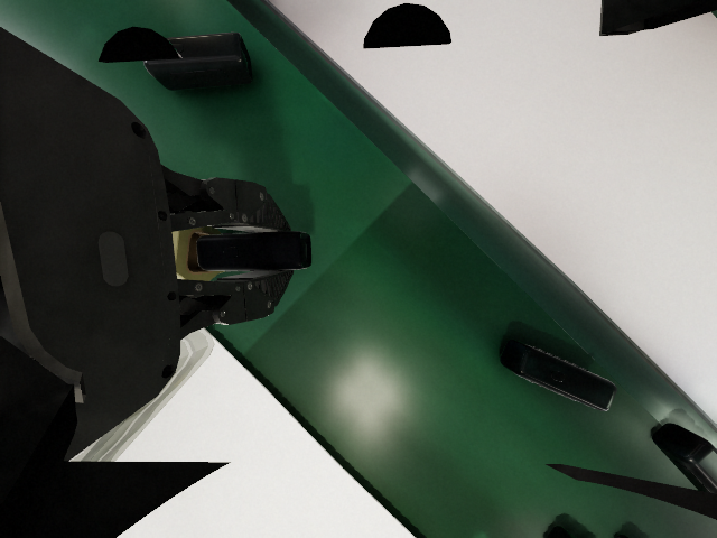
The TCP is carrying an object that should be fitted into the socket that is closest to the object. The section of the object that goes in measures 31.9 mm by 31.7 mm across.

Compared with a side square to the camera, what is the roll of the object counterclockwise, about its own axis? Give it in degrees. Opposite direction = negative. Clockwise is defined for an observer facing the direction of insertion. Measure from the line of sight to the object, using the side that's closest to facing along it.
-1

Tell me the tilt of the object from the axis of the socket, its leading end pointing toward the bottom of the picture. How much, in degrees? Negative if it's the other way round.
+7

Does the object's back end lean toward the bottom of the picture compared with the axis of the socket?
no

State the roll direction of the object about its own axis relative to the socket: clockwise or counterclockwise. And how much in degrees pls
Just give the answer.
5° counterclockwise

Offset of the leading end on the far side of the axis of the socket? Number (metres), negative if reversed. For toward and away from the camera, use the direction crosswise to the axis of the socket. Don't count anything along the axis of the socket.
0.000

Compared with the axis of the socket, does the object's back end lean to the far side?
no

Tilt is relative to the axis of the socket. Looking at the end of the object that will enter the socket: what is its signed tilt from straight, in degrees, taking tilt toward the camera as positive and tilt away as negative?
-10°

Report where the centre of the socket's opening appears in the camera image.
(203, 252)

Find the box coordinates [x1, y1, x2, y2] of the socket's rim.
[186, 230, 218, 272]

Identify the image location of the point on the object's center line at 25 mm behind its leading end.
(233, 252)

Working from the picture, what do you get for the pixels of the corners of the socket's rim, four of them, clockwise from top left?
(191, 230), (218, 236), (214, 271), (186, 272)

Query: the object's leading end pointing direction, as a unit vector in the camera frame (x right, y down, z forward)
[-0.98, 0.01, 0.18]

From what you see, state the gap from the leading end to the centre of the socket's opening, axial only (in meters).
0.005

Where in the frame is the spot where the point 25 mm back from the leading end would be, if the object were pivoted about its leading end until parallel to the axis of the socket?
(236, 256)

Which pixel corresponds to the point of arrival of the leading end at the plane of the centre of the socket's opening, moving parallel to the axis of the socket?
(204, 252)
